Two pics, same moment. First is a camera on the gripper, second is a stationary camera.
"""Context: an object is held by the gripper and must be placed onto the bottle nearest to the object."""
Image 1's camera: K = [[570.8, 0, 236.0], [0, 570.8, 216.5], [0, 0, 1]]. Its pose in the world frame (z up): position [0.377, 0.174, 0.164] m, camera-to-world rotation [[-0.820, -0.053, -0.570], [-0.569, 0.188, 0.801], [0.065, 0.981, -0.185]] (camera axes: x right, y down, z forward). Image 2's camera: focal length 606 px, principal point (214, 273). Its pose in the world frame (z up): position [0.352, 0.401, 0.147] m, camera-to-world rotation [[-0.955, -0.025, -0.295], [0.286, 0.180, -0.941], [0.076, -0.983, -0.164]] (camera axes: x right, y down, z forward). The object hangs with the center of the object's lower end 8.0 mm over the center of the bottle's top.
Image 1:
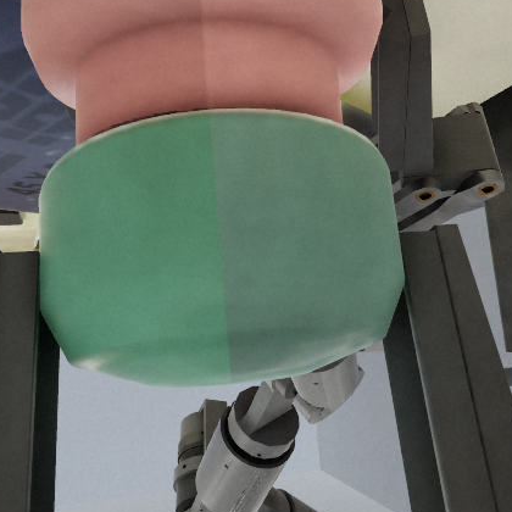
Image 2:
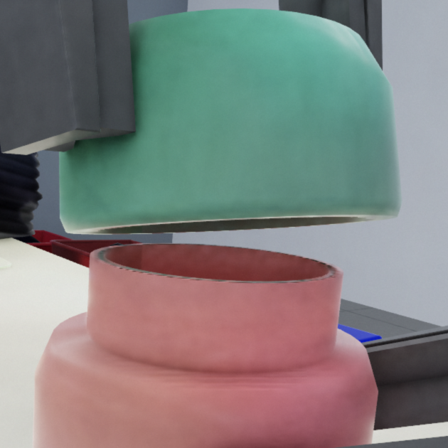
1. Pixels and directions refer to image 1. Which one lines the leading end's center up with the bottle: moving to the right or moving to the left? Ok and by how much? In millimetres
0.5 mm left
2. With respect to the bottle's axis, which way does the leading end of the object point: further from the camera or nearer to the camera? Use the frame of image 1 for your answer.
Further
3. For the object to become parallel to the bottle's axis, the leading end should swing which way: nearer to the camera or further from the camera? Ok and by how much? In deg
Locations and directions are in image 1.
10° nearer
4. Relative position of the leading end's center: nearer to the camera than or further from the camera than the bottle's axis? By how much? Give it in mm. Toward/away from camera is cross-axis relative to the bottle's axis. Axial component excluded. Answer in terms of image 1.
2.9 mm further
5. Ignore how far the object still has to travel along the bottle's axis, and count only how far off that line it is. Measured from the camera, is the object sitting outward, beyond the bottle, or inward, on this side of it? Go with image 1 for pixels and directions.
Outward
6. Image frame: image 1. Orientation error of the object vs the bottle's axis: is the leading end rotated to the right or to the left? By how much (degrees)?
1° left
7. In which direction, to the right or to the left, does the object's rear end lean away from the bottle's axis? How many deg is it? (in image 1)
1° right
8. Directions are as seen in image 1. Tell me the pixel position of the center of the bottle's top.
(211, 153)
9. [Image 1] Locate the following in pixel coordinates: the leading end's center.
(216, 191)
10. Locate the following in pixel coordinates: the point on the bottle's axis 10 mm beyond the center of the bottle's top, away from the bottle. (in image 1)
(214, 198)
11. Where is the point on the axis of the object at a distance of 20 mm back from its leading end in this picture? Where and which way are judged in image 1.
(223, 279)
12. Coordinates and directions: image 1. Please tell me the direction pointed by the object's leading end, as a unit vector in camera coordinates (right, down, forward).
[-0.08, -0.93, 0.35]
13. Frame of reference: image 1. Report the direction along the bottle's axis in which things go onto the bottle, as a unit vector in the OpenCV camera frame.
[-0.06, -0.98, 0.18]
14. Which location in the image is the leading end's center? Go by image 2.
(232, 226)
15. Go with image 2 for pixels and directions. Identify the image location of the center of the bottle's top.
(218, 260)
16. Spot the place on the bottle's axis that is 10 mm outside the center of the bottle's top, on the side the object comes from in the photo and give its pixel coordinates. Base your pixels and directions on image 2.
(221, 215)
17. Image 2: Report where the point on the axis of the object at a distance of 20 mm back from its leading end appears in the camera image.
(228, 133)
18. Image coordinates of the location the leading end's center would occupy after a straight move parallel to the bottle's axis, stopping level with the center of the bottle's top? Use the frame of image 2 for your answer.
(229, 261)
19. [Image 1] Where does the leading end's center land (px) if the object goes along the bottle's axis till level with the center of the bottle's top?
(214, 157)
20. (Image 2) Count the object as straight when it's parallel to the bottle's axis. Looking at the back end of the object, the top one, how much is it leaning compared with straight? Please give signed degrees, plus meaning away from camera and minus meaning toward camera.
+7°
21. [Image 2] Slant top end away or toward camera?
toward
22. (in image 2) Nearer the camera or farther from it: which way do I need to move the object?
Farther from it.
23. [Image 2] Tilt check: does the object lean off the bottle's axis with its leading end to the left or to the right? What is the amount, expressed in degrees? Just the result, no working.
7° right
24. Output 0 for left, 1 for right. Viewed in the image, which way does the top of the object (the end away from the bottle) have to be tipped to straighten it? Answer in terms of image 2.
1
